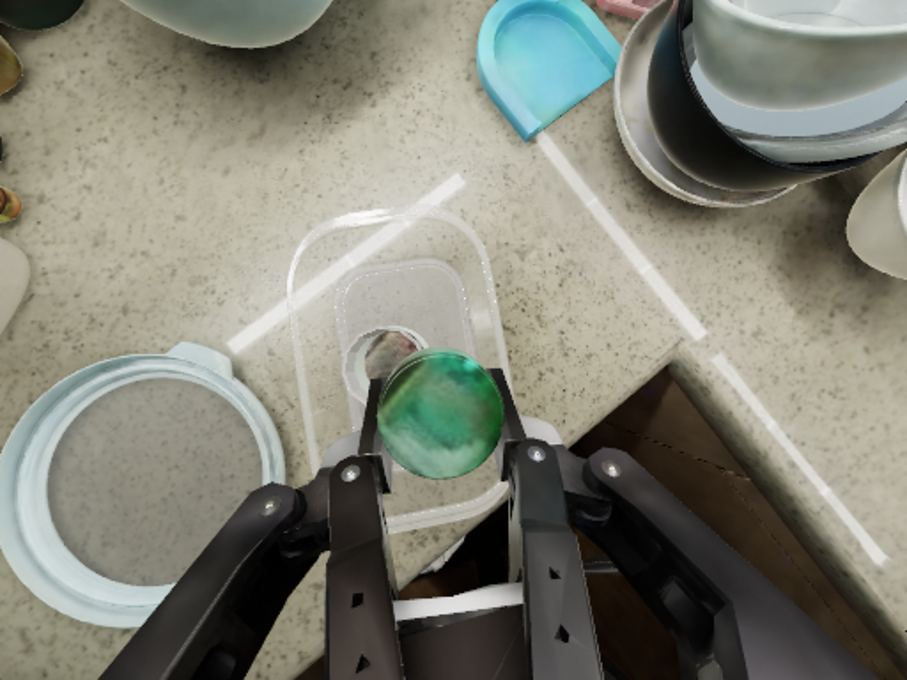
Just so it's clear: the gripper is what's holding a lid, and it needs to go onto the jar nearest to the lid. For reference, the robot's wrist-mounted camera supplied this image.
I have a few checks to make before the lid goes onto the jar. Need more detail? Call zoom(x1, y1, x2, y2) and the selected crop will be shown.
zoom(300, 250, 600, 550)
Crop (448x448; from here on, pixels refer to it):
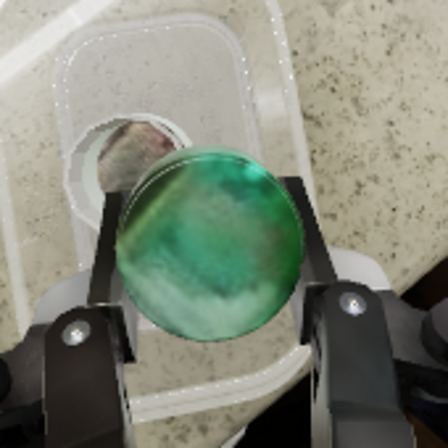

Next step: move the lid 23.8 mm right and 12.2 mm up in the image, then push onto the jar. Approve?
No. That move goes the wrong way. Swing the lid's back end 7° up in the image, pivoting on its leading end. Shift the lid 23.8 mm left and 12.2 mm up in the image. Then slide it straight on.

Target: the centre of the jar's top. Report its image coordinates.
(126, 175)

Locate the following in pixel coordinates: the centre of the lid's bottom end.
(208, 226)

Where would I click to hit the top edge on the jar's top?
(126, 113)

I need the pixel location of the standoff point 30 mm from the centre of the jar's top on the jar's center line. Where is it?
(103, 180)

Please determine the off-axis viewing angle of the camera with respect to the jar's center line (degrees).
10

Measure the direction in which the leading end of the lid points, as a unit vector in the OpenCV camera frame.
[-0.08, -0.08, 0.99]

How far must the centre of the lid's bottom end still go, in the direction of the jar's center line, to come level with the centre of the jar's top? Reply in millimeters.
Hard to tell from nearly end-on: about 10 to 25 mm. A side view would settle it.

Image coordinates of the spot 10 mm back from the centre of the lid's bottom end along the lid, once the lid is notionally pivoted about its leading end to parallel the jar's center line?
(209, 233)

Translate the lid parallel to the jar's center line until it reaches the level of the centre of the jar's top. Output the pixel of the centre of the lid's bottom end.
(208, 216)
